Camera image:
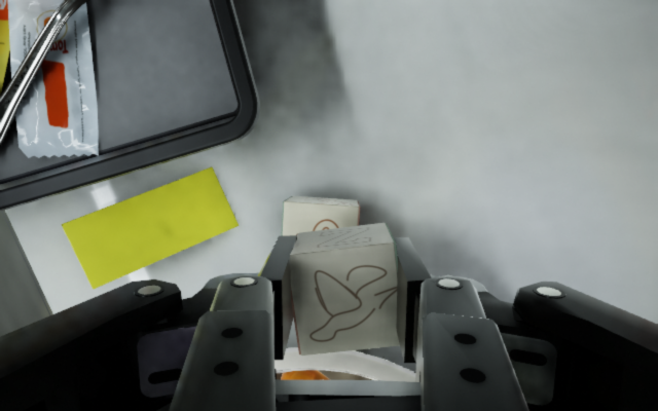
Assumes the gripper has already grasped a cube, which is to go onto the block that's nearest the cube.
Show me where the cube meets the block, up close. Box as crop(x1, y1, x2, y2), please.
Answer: crop(200, 100, 460, 360)
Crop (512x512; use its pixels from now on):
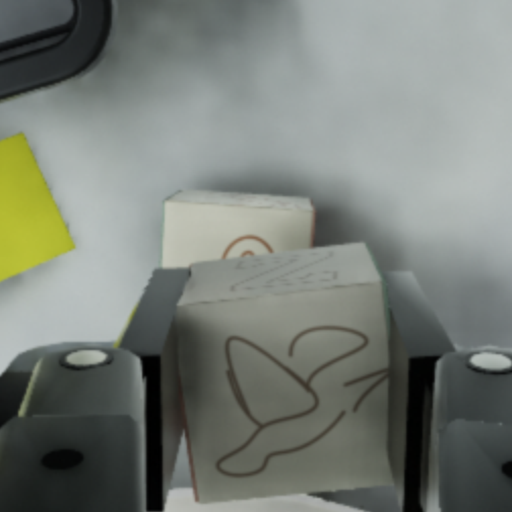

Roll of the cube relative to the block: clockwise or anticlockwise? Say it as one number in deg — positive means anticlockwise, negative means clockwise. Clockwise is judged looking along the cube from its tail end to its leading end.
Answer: 11.2

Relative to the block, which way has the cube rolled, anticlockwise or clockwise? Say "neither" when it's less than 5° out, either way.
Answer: anticlockwise

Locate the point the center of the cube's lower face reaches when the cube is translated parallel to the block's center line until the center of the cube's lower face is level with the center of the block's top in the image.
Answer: (288, 307)

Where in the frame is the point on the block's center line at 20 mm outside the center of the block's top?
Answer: (227, 298)

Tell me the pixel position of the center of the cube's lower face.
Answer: (289, 334)

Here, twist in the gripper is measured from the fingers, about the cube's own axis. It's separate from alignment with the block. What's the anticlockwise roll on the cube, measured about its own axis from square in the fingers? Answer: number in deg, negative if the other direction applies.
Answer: 7.8

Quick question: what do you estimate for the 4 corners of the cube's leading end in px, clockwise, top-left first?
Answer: (190, 262), (367, 241), (386, 406), (213, 424)

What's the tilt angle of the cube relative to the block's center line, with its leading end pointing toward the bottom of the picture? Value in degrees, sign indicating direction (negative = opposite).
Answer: -2.8

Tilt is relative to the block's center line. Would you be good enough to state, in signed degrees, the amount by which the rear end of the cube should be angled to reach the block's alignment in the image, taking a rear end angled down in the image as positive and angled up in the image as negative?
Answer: -2.8°

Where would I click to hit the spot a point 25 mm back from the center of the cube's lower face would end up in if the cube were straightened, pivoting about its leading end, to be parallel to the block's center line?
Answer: (289, 376)

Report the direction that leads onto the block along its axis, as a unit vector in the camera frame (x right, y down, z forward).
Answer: [0.04, -0.10, 0.99]

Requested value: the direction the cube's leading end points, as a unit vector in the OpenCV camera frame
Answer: [0.04, -0.14, 0.99]

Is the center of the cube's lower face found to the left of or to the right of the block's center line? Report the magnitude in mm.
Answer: right, 11 mm

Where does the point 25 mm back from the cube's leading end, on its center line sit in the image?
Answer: (288, 384)

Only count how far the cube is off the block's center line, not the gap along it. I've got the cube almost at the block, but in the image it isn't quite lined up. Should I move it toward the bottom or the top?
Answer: top

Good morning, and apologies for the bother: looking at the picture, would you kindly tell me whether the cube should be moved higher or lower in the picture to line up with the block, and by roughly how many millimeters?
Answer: Higher, by 6 mm
